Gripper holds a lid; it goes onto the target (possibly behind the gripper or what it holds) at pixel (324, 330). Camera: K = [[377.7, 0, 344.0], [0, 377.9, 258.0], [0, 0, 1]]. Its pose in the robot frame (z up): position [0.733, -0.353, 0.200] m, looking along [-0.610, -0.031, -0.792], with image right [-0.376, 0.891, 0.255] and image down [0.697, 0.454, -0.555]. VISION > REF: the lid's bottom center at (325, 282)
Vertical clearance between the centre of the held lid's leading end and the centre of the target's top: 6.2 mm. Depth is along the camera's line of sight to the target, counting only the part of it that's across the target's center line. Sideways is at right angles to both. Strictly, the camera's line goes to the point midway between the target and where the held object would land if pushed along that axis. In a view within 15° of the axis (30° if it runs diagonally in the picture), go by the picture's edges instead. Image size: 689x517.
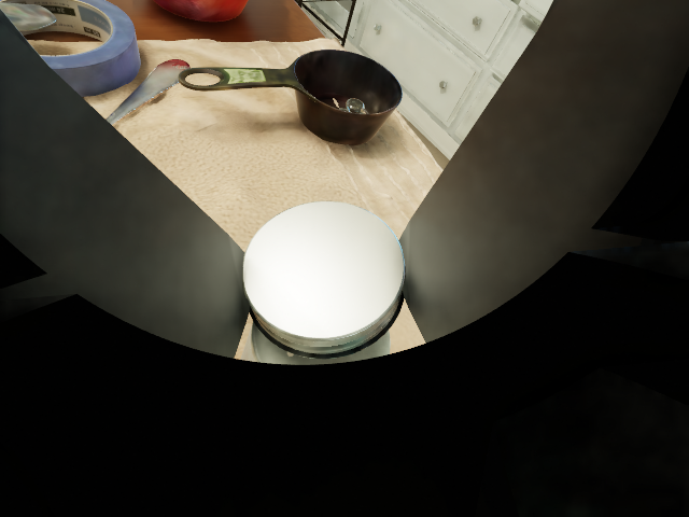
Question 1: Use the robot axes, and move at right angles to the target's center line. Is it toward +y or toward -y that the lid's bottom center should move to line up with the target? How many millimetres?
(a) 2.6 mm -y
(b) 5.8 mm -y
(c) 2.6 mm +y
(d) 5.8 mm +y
d
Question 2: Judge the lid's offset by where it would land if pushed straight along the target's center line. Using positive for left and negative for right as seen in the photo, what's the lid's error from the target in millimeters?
+5.4 mm
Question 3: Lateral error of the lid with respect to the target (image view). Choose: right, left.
Left
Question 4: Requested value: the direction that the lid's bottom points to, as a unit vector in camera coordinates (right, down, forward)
[0.01, 0.54, 0.84]
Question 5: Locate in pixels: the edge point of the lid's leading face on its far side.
(351, 223)
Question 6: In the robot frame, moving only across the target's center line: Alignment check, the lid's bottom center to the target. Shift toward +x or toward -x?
+x
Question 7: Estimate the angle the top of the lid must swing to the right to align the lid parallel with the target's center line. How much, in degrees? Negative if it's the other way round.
14
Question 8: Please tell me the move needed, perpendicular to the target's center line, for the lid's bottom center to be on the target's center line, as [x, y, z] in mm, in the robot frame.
[10.3, 5.8, 0.0]
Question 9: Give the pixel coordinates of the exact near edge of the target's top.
(294, 398)
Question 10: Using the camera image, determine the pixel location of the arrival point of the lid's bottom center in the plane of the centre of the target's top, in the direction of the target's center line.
(321, 292)
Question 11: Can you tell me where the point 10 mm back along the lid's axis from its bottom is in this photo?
(323, 262)
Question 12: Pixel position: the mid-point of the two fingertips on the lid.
(320, 265)
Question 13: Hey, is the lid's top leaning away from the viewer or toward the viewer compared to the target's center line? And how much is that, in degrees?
8° toward
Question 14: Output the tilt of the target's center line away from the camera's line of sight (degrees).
27
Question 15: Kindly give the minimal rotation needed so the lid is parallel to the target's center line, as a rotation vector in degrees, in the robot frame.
[-13, -8, 0]
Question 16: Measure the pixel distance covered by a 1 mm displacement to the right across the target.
3.7
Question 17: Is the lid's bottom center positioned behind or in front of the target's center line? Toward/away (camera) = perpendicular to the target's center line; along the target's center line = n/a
behind
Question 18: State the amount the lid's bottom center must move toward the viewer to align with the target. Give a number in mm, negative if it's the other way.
10.5
